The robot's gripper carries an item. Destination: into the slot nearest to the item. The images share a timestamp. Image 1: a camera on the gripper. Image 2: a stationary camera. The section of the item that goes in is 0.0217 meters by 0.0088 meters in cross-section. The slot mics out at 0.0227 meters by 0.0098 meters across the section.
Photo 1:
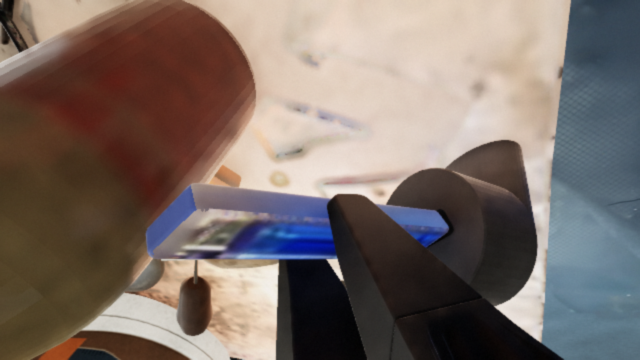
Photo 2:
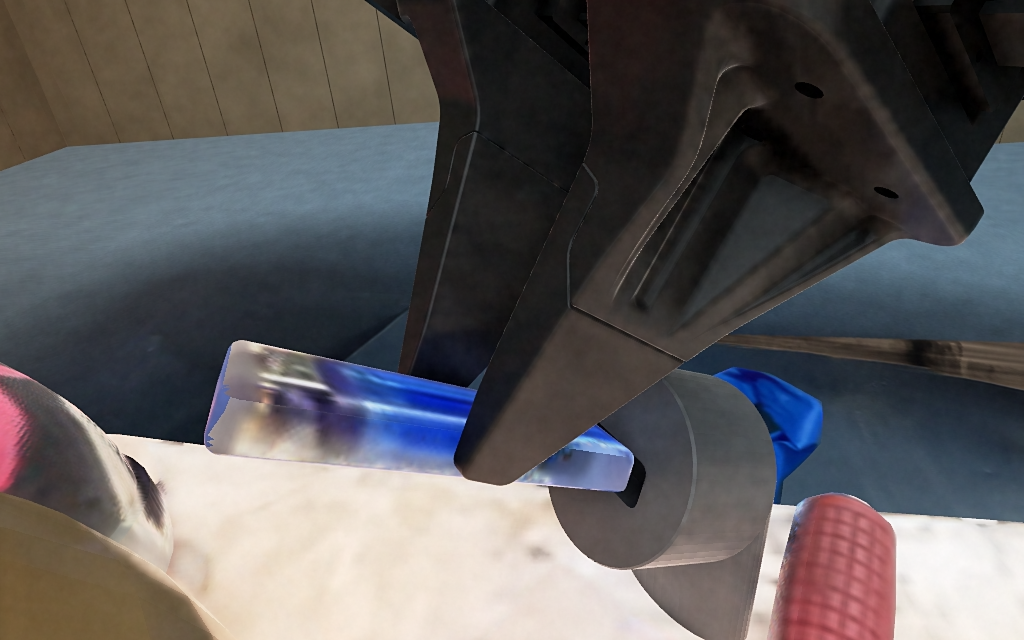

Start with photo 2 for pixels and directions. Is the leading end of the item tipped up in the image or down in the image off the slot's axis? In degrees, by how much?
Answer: Down, 3 deg
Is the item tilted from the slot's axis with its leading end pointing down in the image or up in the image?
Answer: Down
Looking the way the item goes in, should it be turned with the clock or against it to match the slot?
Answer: With it
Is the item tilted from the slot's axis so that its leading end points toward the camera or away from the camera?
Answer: Away
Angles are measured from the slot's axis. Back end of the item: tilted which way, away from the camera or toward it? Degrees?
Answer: Toward the camera, 4°
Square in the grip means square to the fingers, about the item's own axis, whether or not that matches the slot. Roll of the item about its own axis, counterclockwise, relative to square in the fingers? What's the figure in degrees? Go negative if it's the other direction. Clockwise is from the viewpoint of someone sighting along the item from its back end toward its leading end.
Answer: 2
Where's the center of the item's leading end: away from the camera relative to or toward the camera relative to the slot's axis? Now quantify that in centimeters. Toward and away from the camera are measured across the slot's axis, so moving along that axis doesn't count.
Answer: Away, 0.02 cm
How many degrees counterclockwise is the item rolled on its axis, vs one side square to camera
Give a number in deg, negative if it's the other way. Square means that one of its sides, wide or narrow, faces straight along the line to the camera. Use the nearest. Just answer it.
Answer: -24
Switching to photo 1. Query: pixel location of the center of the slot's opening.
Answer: (423, 233)
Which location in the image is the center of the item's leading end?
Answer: (423, 235)
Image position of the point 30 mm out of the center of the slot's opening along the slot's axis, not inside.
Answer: (353, 220)
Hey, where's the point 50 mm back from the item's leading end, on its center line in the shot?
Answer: (291, 228)
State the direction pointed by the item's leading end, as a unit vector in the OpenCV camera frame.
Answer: [0.82, 0.12, 0.56]
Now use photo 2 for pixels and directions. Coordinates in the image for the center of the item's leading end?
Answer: (602, 450)
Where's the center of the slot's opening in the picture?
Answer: (609, 460)
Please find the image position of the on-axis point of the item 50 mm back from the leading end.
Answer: (406, 419)
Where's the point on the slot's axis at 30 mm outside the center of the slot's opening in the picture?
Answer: (499, 454)
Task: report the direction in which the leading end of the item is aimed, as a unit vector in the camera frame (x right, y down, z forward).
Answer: [0.76, 0.24, 0.61]
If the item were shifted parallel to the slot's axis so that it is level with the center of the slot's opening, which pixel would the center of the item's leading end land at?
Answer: (609, 450)
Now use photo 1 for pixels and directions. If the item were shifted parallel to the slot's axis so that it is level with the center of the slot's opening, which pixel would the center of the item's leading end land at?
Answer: (428, 236)
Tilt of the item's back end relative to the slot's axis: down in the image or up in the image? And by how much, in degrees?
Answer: Down, 5 deg
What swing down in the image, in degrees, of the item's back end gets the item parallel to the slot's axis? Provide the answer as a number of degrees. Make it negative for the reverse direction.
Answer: -5
